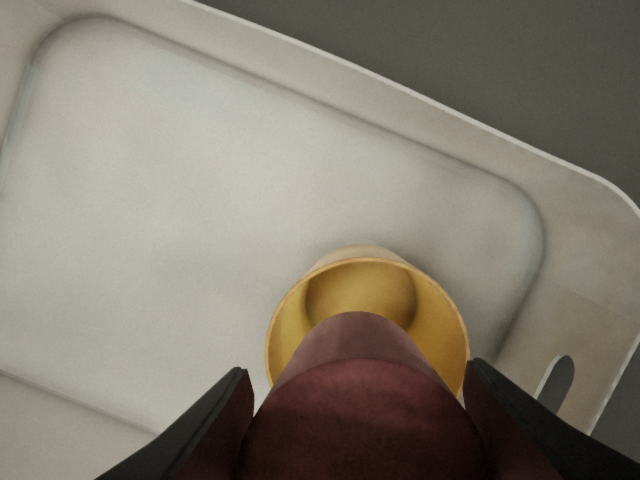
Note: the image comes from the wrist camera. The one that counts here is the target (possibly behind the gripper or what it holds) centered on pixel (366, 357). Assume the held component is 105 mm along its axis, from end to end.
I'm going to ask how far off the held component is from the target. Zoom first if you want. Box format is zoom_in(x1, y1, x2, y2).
zoom_in(170, 90, 560, 480)
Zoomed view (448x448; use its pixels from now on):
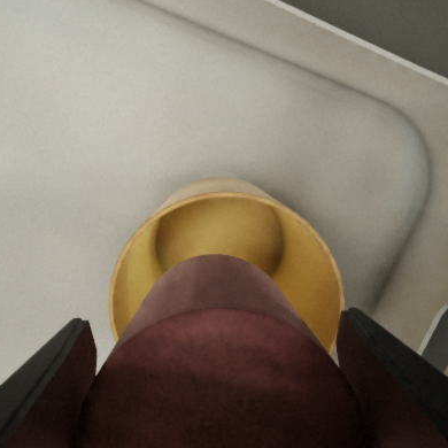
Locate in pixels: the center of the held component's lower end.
(215, 330)
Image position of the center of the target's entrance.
(225, 307)
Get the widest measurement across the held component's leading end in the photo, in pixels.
155 px
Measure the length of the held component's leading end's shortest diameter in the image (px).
152 px
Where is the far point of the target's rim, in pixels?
(233, 411)
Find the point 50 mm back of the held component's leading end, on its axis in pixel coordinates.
(216, 371)
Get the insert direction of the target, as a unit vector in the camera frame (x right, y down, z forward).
[0.03, -0.19, 0.98]
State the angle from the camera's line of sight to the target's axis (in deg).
21°
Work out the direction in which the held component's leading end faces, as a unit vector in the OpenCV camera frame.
[0.05, 0.03, 1.00]
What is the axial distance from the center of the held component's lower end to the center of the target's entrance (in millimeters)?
27.4 mm
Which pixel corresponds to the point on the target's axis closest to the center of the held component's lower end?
(229, 342)
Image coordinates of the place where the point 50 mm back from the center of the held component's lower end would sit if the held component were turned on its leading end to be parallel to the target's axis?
(220, 419)
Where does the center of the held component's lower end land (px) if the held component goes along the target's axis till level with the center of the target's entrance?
(213, 297)
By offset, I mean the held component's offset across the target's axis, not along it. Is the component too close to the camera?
Yes.
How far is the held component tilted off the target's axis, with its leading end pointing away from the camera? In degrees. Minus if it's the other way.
13
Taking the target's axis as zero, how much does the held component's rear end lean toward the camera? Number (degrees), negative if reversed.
13
